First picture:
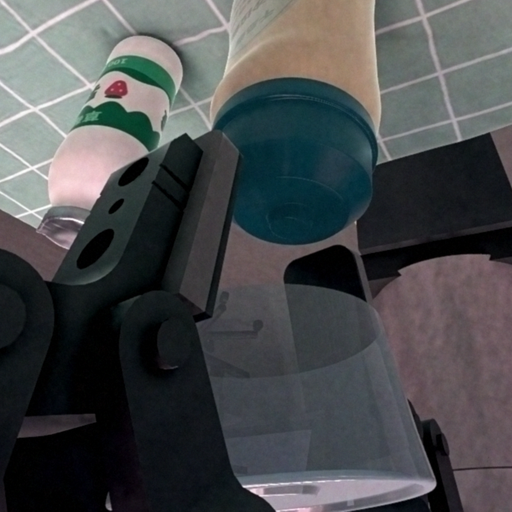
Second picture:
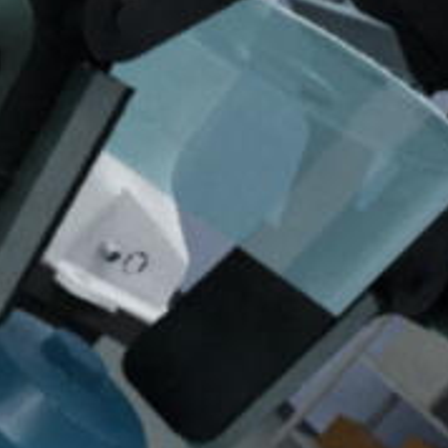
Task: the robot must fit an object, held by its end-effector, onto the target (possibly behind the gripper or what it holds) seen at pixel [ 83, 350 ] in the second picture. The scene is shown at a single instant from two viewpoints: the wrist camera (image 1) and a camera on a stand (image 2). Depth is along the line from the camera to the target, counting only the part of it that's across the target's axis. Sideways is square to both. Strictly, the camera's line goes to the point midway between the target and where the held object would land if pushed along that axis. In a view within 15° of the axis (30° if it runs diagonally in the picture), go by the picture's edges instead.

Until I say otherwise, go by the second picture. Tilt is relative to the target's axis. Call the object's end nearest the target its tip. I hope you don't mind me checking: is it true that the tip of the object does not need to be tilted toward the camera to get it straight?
Yes
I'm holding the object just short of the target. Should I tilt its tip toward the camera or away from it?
Away from the camera.
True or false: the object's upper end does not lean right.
true
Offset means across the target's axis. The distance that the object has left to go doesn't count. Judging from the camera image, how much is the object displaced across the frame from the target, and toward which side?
1 mm toward the left
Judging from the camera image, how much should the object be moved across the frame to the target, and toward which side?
1 mm toward the right
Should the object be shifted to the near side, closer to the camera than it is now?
No
